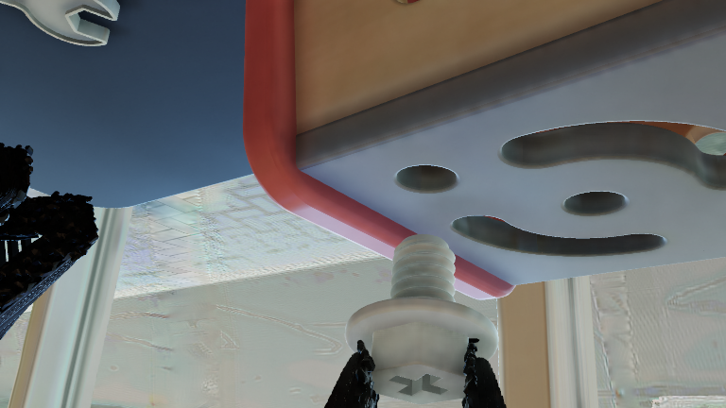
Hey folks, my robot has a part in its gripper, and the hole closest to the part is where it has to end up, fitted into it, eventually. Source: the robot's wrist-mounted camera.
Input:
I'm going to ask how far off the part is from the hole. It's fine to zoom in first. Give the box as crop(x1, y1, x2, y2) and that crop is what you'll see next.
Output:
crop(240, 98, 550, 408)
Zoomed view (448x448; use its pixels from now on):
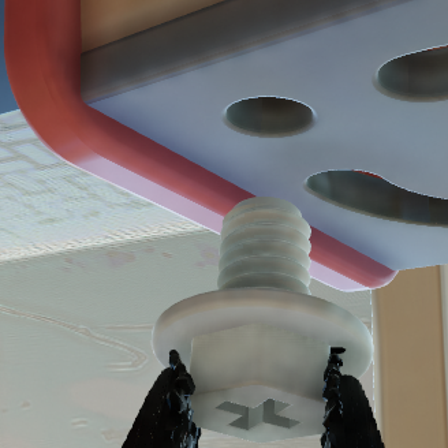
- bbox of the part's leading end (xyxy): [224, 194, 304, 239]

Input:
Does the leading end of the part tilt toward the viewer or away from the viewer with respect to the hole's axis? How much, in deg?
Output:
15° away

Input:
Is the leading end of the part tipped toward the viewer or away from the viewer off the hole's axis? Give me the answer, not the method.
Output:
away
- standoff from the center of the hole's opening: 18.9 mm
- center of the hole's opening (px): (269, 117)
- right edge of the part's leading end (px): (304, 219)
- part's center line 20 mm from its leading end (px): (259, 323)
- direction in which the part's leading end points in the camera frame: [0.09, -0.79, 0.60]
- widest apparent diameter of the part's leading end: 80 px
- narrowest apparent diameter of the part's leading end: 44 px
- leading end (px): (263, 217)

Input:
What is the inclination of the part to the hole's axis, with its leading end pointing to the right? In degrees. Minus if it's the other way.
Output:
1

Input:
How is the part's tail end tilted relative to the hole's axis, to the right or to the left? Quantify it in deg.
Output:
1° left
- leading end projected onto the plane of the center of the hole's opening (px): (266, 117)
